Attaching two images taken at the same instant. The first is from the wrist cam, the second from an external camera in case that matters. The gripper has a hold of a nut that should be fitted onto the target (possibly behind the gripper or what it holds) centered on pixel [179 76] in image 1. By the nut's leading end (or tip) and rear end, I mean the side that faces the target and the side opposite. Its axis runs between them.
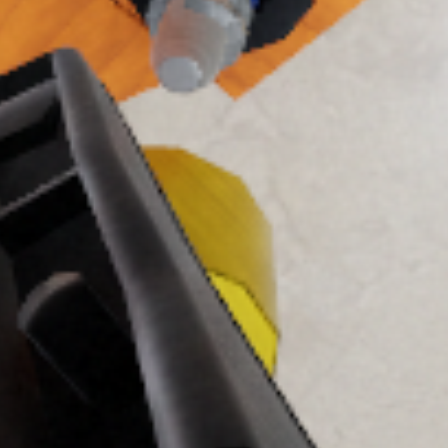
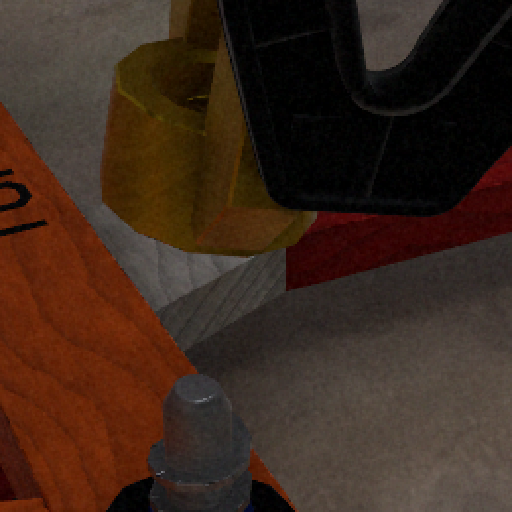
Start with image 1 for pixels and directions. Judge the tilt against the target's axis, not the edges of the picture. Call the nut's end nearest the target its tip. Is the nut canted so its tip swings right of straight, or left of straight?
Left
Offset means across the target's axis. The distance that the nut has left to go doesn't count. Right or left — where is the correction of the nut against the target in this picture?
Left
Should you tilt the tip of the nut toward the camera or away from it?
toward
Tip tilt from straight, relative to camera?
6.1° away from the camera.
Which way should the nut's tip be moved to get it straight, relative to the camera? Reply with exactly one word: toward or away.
toward
